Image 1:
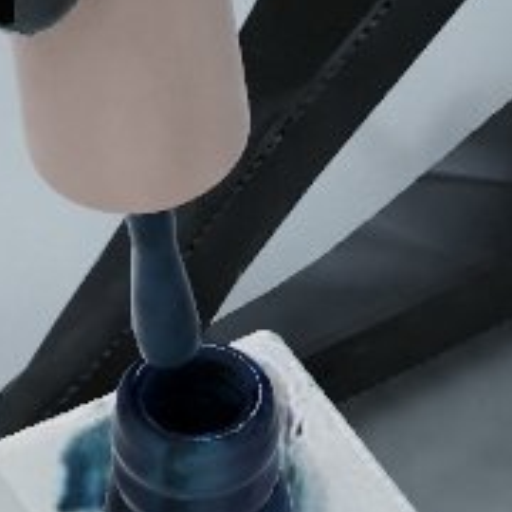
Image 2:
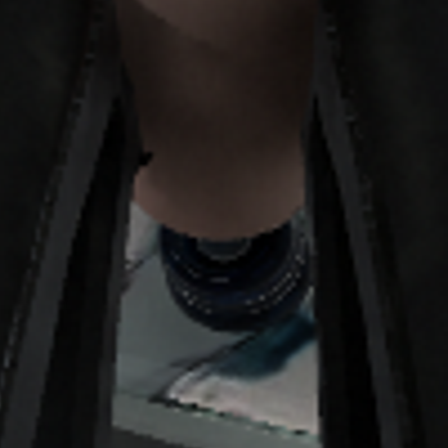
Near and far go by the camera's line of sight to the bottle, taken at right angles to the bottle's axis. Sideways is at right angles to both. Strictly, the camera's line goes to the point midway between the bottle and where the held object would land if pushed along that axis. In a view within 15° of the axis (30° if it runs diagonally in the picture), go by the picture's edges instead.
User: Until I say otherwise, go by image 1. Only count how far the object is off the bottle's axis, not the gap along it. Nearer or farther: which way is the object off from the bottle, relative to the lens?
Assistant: Farther

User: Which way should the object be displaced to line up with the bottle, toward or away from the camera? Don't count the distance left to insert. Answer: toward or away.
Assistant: toward

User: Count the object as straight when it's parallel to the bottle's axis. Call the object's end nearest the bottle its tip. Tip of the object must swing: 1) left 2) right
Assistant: 1

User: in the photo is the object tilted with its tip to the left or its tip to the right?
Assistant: right

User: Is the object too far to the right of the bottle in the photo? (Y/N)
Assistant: N

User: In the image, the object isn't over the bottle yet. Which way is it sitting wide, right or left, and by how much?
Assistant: Left, 1.7 mm

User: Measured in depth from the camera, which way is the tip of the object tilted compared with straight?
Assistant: Away from the camera

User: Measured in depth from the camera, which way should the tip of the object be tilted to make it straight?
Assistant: Toward the camera
